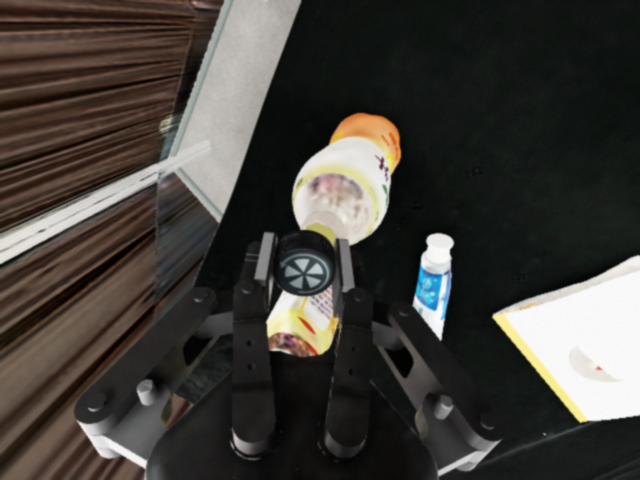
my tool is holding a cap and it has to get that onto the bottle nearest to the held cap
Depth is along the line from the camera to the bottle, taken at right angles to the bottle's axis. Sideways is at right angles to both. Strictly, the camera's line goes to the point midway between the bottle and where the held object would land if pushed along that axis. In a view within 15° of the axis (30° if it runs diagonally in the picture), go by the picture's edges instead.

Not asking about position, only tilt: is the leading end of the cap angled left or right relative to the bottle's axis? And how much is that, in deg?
15° left

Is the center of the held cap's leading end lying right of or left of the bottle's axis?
Left

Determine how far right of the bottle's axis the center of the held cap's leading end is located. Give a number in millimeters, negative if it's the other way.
-3

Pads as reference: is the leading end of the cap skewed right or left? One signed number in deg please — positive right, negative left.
0
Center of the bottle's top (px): [318, 240]
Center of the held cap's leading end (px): [304, 254]
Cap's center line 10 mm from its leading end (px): [304, 266]
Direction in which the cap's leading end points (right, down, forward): [-0.01, -0.55, 0.84]
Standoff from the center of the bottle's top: 17 mm
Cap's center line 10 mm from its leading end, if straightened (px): [299, 265]
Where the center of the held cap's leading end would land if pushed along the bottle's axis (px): [313, 239]
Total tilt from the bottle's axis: 15°
